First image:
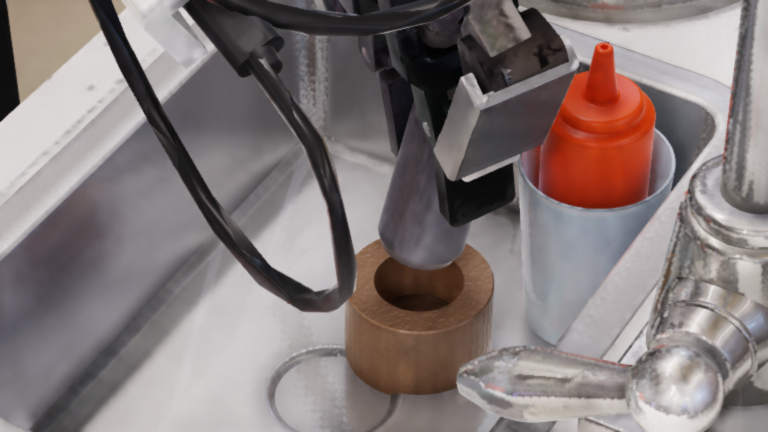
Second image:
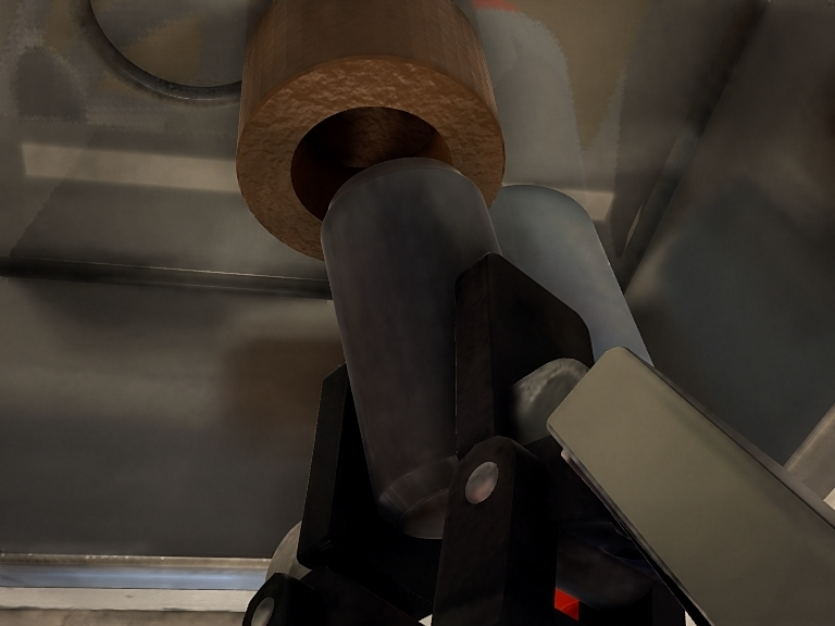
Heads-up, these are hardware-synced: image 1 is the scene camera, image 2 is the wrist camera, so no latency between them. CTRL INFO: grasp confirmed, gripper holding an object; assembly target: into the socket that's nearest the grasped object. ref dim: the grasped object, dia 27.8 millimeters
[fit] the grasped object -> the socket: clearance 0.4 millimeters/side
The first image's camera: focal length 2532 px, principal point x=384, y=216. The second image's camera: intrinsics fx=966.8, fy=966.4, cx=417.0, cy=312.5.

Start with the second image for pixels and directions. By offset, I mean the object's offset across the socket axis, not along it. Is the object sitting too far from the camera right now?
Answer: No
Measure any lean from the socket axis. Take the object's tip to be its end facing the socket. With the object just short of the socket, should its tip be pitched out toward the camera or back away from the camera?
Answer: Back away from the camera
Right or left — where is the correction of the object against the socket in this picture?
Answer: Left
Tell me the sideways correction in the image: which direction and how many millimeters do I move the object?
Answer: Left, 4.0 mm
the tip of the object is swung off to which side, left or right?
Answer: left
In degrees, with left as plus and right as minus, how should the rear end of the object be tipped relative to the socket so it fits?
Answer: +7.7°
